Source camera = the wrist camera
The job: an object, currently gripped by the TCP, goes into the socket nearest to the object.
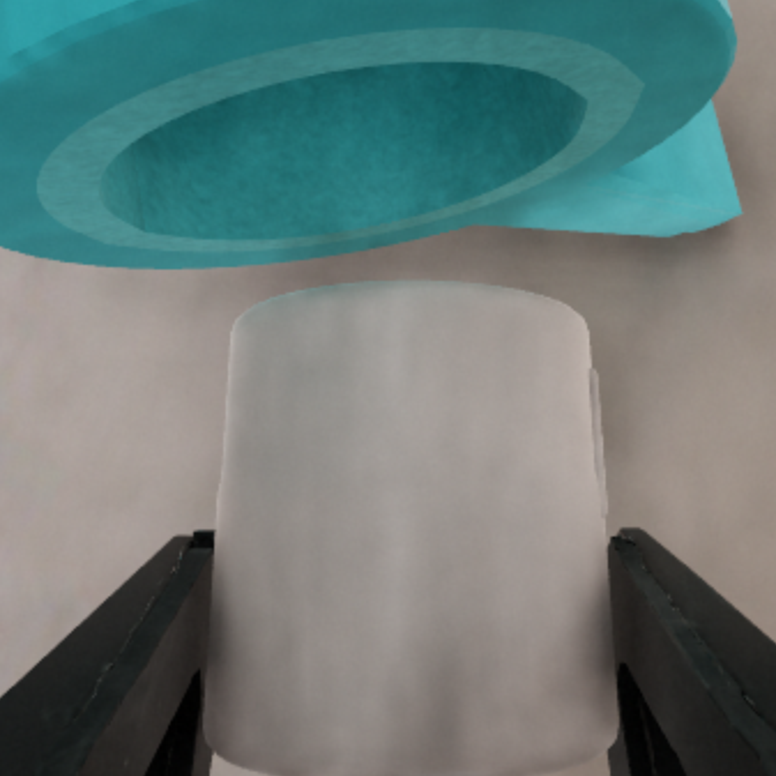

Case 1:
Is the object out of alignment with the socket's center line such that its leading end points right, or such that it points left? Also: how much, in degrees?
right, 11°
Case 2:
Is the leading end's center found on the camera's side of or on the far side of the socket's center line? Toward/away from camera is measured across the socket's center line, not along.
far side
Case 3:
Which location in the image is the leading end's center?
(410, 330)
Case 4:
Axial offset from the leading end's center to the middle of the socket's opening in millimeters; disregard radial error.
14 mm
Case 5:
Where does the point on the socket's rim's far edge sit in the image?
(363, 228)
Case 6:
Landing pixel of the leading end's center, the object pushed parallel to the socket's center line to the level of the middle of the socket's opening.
(388, 220)
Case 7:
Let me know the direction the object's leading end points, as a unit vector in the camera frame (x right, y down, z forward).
[0.00, -0.95, 0.30]
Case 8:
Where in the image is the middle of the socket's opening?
(349, 172)
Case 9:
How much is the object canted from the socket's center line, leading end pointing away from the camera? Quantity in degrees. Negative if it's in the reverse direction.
8
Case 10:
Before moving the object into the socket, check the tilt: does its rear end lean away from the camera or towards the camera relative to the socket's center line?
towards
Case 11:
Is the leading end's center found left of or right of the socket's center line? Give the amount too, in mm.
right, 3 mm
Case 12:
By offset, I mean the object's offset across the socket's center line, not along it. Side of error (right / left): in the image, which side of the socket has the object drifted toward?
Right
